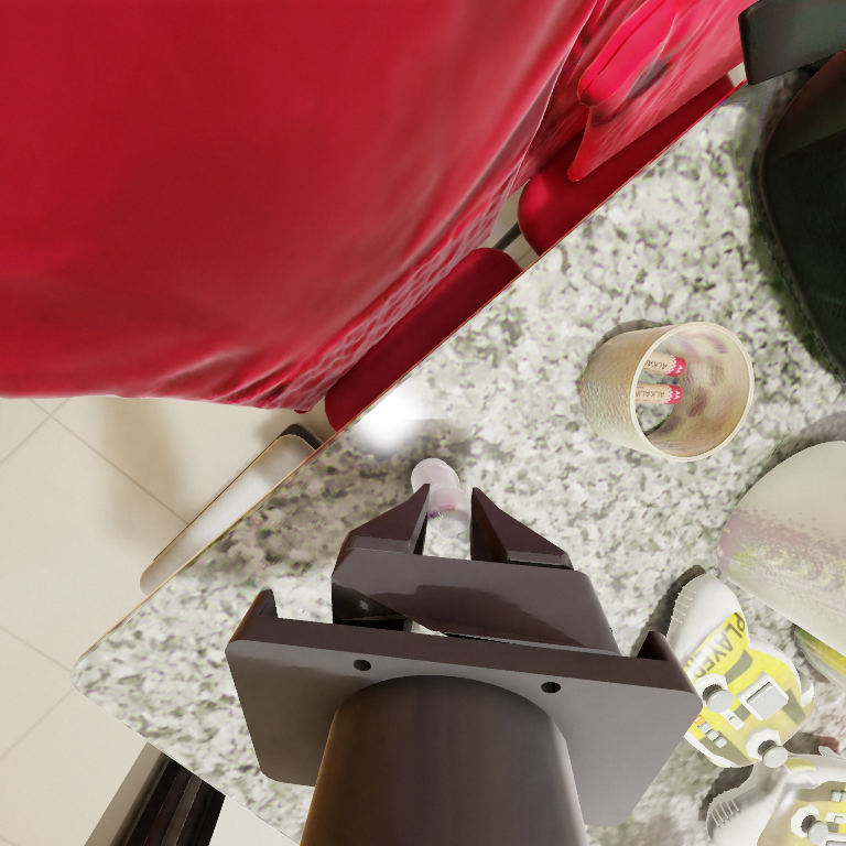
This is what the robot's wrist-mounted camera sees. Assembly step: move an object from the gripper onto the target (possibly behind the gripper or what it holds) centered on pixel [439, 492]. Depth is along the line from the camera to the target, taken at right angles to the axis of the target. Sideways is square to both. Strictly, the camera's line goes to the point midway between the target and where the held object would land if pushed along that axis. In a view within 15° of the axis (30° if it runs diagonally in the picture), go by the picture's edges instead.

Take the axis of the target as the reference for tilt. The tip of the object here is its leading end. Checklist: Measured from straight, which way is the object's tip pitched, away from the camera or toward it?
The tip is pitched 20° toward the camera.
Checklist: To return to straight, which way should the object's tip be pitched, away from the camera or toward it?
The tip should be pitched 20° away from the camera.
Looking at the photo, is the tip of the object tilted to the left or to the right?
To the right.
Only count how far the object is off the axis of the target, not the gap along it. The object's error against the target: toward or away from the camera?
Toward
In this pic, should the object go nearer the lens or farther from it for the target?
Farther
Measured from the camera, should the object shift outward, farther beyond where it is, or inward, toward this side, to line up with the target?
Outward
